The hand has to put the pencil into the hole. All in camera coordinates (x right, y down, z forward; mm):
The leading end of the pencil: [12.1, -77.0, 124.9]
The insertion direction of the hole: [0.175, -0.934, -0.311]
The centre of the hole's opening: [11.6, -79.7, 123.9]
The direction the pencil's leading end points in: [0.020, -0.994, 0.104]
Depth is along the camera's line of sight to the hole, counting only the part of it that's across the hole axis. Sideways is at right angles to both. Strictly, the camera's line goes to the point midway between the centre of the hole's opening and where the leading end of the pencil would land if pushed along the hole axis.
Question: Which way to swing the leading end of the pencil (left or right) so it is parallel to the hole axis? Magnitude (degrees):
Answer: right, 9°
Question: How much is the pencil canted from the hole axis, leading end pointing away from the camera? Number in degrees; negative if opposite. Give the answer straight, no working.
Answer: 24
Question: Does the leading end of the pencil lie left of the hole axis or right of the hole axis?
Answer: right
